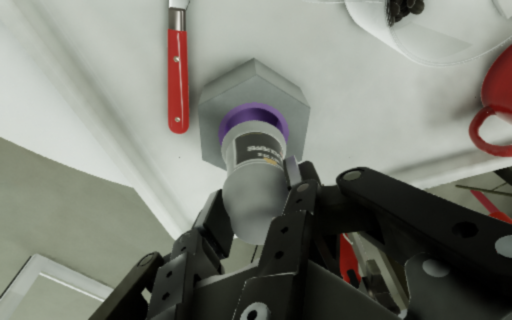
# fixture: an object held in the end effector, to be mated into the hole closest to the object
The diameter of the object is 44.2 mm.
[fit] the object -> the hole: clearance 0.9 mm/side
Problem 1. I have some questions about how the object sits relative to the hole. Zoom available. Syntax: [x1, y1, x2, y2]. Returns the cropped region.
[110, 50, 340, 280]
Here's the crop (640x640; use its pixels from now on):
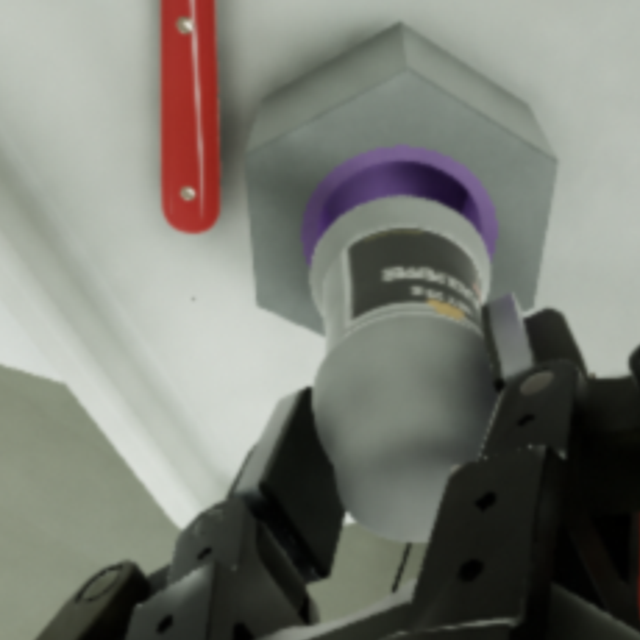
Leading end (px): (400, 275)
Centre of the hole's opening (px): (399, 238)
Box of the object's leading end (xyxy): [311, 194, 489, 346]
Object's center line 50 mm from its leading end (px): (413, 413)
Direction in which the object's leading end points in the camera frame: [-0.05, -0.56, 0.82]
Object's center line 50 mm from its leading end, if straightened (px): (411, 414)
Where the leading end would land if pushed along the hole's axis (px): (396, 228)
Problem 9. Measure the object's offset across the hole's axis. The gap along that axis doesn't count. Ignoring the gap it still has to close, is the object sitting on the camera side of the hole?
Yes
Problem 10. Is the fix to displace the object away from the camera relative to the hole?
Yes
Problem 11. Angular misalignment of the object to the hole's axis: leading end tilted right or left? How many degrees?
Left, 0.4 degrees
